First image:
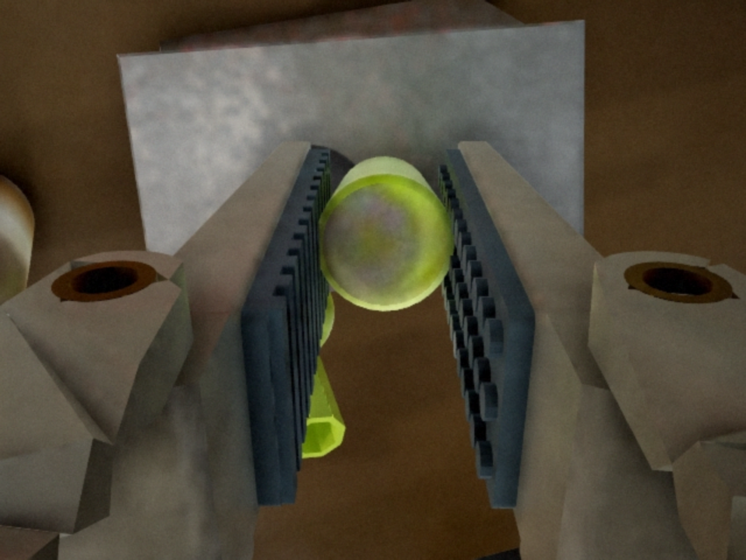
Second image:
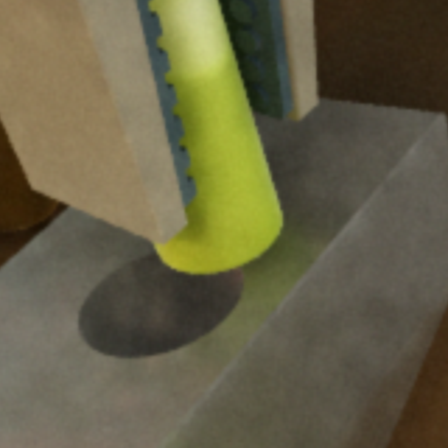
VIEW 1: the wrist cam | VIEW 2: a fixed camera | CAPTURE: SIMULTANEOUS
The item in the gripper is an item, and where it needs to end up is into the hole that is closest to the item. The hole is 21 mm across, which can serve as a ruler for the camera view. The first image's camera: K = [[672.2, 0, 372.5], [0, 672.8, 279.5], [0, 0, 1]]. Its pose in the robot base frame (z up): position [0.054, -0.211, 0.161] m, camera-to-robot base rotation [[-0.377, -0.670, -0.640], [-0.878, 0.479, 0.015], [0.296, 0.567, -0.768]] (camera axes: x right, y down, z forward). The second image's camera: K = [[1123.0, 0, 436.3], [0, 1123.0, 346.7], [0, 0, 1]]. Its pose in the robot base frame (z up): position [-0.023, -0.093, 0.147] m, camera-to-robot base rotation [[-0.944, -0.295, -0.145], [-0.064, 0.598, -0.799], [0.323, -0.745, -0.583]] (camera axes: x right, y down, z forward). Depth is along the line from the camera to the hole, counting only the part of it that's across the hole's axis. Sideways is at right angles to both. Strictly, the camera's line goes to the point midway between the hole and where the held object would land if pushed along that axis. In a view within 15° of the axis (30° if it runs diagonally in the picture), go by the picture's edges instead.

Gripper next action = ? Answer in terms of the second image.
Move the item 0.010 m left and 0.008 m to the near side. Then push it straight in.

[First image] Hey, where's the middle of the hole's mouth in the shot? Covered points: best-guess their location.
(311, 205)

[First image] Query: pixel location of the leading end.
(383, 204)

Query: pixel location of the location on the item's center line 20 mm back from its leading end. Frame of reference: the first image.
(384, 223)

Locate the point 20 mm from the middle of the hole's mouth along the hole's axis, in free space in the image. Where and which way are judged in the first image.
(297, 223)

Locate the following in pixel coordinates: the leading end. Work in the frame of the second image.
(221, 236)

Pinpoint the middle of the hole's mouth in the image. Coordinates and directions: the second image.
(161, 299)

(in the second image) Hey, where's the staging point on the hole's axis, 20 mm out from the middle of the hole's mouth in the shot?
(103, 164)

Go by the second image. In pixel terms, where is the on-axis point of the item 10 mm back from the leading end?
(198, 172)

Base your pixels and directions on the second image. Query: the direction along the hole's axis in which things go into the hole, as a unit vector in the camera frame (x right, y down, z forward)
[0.16, 0.73, 0.66]

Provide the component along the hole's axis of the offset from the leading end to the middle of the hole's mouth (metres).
0.000

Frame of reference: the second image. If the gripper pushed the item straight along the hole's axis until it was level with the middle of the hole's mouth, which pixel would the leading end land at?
(222, 238)

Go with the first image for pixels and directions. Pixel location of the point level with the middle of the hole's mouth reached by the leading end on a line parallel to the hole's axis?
(383, 204)
